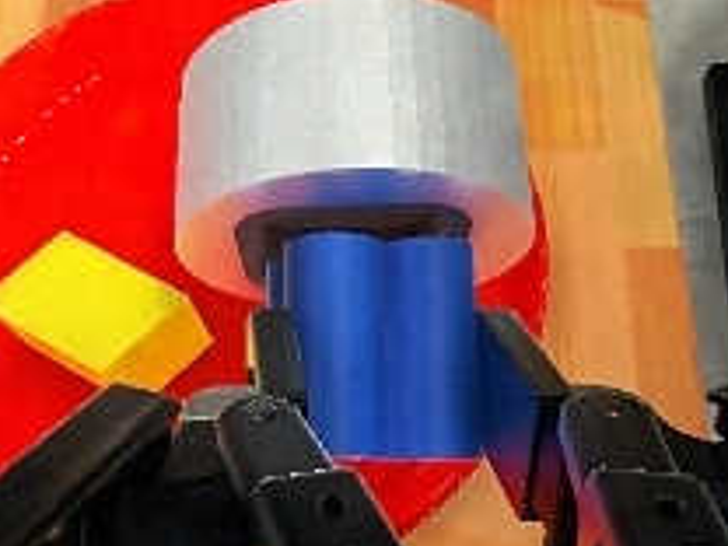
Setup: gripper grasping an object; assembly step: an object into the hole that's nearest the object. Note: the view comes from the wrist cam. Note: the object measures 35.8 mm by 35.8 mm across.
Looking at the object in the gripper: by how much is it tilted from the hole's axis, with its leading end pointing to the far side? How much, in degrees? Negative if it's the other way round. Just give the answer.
-9.4
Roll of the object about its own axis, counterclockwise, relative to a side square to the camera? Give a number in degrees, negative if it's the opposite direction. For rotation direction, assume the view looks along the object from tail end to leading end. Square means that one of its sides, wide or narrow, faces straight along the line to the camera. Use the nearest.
-16.9
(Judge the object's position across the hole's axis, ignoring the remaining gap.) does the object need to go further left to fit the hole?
yes
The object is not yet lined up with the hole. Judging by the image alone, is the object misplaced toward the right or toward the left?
Toward the right
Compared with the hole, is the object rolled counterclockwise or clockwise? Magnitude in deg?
clockwise, 15.1°
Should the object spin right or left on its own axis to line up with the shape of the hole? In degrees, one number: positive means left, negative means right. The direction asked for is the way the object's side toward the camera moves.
15.1
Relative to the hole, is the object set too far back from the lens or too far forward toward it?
Too far forward toward the lens, 9.1 mm.
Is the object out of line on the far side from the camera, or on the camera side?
On the camera side, 9.1 mm.
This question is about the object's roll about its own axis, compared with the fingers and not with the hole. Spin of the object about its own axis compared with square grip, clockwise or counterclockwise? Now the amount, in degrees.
clockwise, 8.2°
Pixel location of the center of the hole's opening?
[350, 252]
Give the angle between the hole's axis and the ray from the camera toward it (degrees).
67.5°
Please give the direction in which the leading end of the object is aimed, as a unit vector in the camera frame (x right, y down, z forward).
[0.01, -0.98, 0.20]
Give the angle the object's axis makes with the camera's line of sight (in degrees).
77.2°
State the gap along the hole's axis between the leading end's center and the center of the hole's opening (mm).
4.7 mm
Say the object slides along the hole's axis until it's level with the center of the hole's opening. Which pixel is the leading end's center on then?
[364, 234]
